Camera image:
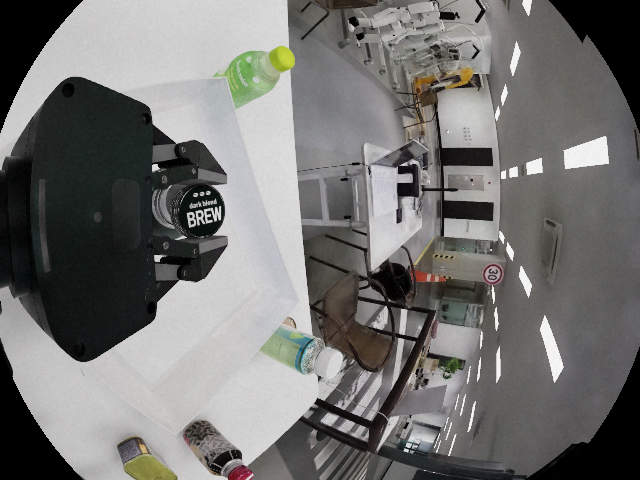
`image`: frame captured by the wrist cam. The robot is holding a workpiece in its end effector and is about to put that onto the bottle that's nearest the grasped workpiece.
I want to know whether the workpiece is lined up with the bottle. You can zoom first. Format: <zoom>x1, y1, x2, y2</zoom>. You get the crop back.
<zoom>150, 150, 260, 260</zoom>
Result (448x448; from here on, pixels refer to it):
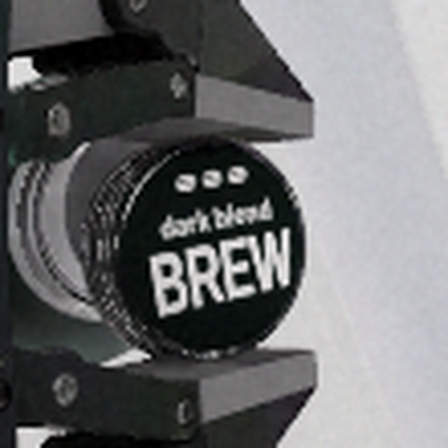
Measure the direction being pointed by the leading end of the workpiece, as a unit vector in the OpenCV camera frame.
[-0.81, -0.08, 0.58]
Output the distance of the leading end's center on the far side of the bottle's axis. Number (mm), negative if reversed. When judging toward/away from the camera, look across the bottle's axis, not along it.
1.2
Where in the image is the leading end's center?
[176, 249]
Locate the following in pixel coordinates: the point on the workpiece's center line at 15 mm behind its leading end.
[209, 247]
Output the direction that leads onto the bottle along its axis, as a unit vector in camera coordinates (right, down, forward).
[-0.82, -0.07, 0.57]
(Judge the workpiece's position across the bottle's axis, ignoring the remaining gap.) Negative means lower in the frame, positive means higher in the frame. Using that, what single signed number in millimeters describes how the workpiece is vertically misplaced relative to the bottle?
-8.1 mm
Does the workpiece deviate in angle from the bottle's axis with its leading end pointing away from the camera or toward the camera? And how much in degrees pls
away, 1°
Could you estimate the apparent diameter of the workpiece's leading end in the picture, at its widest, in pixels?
213 px
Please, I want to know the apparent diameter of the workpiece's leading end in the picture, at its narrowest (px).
187 px
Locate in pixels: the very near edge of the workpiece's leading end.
[78, 264]
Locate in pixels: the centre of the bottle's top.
[146, 208]
